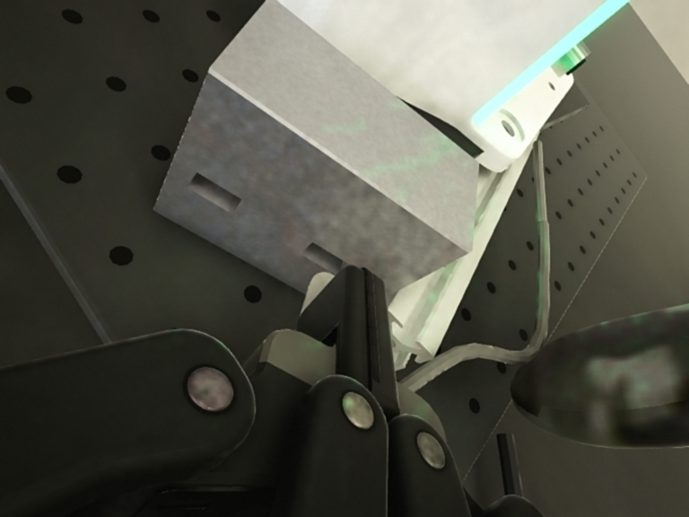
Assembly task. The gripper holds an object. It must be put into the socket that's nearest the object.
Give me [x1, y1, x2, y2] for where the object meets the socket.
[270, 200, 390, 320]
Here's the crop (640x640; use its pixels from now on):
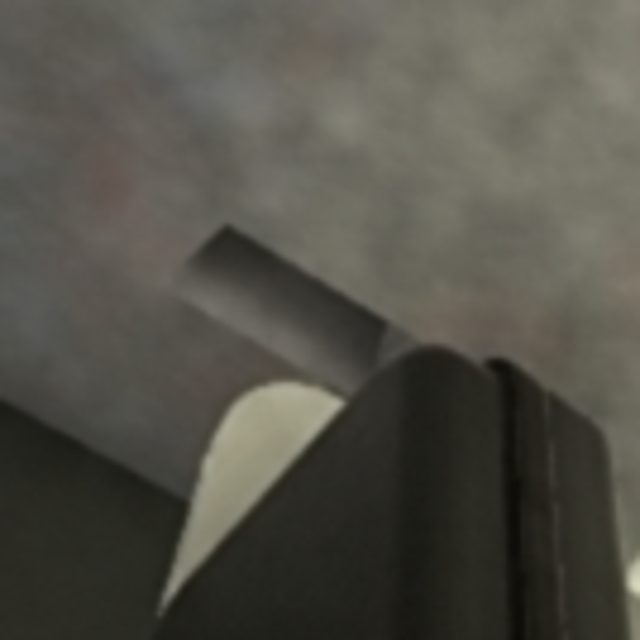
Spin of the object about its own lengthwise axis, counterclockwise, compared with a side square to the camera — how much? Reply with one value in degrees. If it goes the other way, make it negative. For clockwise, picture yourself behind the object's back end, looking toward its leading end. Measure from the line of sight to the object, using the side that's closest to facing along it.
-9
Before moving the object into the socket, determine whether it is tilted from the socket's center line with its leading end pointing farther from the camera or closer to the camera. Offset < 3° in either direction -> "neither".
neither
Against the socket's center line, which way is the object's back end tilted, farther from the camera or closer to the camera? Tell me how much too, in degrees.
closer, 1°
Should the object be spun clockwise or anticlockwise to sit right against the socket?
clockwise
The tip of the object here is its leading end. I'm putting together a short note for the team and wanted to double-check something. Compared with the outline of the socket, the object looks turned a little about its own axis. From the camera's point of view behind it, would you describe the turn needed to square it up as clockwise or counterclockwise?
Clockwise
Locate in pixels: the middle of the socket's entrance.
(297, 317)
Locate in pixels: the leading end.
(312, 405)
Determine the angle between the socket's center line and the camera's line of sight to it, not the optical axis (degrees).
55°
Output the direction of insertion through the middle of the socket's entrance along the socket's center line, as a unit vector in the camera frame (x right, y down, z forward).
[0.24, -0.78, 0.58]
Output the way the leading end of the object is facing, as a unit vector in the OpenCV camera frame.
[0.19, -0.78, 0.60]
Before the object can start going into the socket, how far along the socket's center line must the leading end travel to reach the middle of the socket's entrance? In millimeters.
4.7 mm
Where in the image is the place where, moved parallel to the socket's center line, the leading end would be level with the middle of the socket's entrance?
(336, 331)
